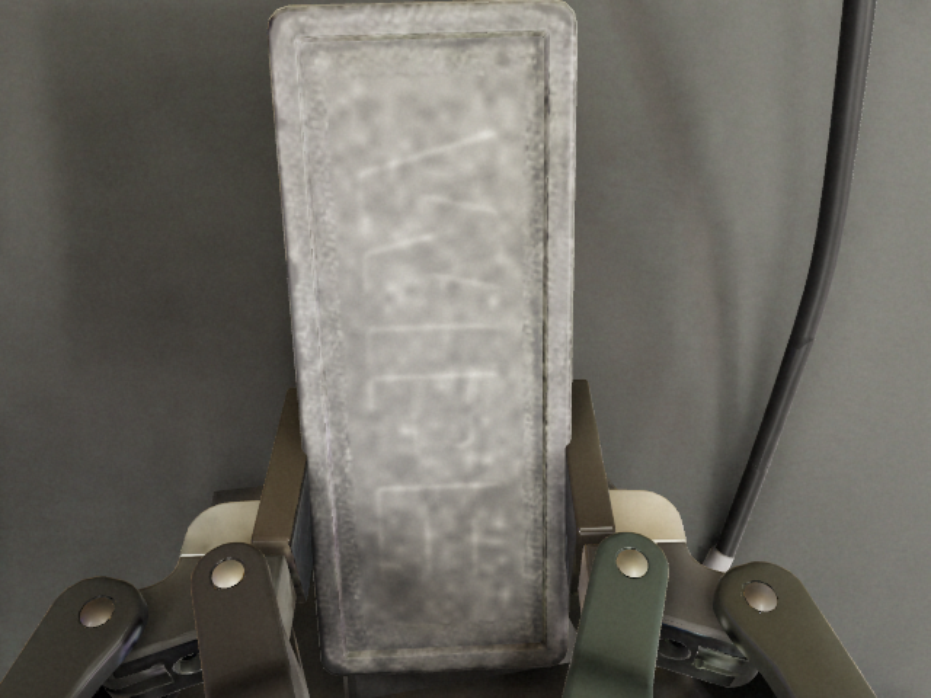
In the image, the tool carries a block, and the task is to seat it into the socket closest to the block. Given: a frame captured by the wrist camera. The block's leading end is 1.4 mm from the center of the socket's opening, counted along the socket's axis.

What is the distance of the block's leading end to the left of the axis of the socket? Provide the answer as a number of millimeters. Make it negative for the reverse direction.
2.4
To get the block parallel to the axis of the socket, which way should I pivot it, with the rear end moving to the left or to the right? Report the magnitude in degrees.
Right, 1°
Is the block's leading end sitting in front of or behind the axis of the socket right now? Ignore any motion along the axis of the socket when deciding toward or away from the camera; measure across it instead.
In front
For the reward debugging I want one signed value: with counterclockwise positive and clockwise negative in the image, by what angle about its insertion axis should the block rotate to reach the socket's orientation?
11°
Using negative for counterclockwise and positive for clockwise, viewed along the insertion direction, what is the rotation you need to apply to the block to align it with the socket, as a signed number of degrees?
-11°
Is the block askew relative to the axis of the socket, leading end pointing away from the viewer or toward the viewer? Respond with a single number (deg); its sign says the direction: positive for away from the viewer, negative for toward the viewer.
-3
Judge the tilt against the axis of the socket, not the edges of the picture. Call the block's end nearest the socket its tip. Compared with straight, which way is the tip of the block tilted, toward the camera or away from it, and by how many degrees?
Toward the camera, 3°
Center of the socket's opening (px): (456, 628)
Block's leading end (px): (446, 628)
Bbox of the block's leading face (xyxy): [326, 584, 564, 679]
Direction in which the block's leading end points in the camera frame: [0.03, 0.96, 0.26]
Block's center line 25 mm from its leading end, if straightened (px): (443, 529)
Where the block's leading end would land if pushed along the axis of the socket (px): (446, 633)
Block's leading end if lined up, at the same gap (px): (456, 622)
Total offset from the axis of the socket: 2.9 mm
